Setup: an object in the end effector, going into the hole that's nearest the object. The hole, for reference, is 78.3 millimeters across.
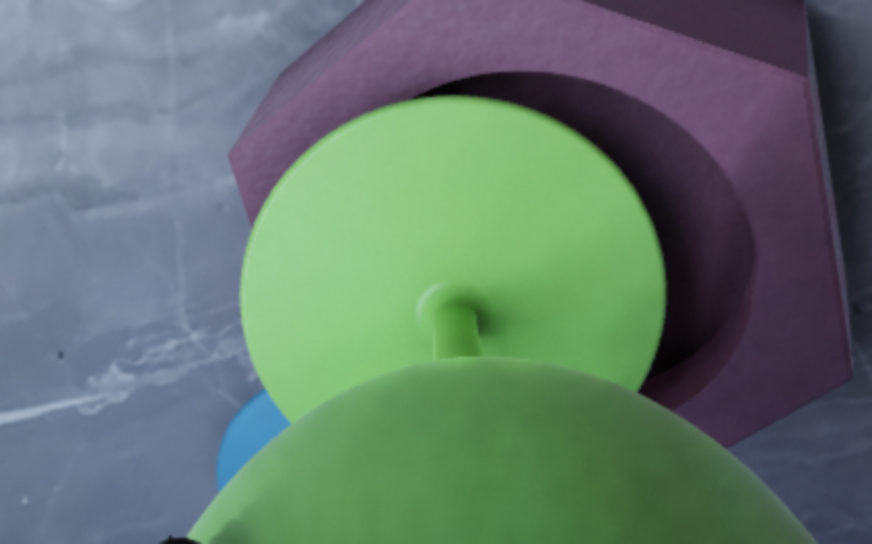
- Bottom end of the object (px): [451, 298]
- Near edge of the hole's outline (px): [589, 80]
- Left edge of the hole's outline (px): [329, 206]
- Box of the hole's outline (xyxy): [325, 72, 755, 438]
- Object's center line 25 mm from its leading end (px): [457, 359]
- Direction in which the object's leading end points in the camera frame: [0.04, -0.28, 0.96]
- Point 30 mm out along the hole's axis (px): [510, 362]
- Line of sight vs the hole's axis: 33.2°
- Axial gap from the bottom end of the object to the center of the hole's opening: 12 mm
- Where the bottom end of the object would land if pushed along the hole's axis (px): [463, 261]
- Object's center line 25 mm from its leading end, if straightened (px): [424, 383]
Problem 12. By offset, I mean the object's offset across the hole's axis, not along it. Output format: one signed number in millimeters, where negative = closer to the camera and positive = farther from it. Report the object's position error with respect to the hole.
3
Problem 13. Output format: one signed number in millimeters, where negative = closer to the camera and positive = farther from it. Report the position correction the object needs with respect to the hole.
-3
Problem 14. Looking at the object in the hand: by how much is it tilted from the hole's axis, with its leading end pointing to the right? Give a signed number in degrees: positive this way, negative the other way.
-9.4
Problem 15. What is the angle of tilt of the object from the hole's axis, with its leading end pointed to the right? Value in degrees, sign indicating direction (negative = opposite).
-9.4
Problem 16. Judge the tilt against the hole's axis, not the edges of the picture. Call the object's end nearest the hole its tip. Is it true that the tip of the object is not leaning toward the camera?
Yes
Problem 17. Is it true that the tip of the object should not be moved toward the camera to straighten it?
No
